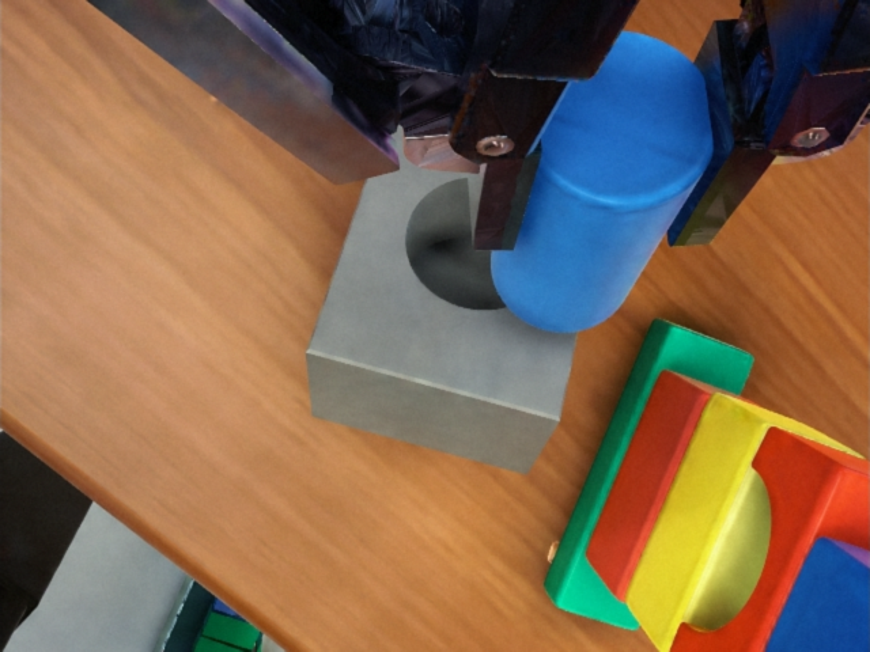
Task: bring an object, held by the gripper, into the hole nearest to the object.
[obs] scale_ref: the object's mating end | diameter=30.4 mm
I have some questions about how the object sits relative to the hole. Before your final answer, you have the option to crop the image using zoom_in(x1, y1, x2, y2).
zoom_in(350, 40, 830, 520)
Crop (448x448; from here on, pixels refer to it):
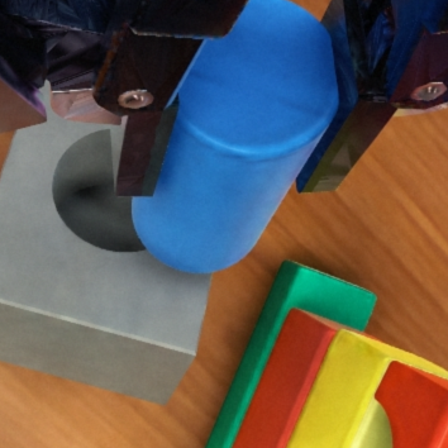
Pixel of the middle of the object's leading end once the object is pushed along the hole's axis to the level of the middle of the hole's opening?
(194, 218)
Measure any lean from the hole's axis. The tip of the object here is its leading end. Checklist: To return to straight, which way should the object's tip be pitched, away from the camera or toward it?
The tip should be pitched 8.0° toward the camera.
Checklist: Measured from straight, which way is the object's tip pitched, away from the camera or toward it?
The tip is pitched 8.0° away from the camera.
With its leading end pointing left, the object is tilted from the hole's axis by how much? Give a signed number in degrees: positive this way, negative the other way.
-1.0
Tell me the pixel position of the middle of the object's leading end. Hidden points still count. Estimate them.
(197, 210)
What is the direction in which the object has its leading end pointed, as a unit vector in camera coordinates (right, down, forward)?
[-0.02, 0.30, 0.95]
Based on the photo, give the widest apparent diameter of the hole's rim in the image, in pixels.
140 px
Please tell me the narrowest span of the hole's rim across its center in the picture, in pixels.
122 px
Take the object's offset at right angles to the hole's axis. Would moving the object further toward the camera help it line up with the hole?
No
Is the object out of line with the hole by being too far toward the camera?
Yes
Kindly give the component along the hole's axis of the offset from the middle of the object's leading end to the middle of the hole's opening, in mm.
3.6 mm
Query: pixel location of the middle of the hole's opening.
(122, 188)
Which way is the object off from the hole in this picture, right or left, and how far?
Right, 17.8 mm
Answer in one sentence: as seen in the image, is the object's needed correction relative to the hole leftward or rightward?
Its needed correction is leftward.
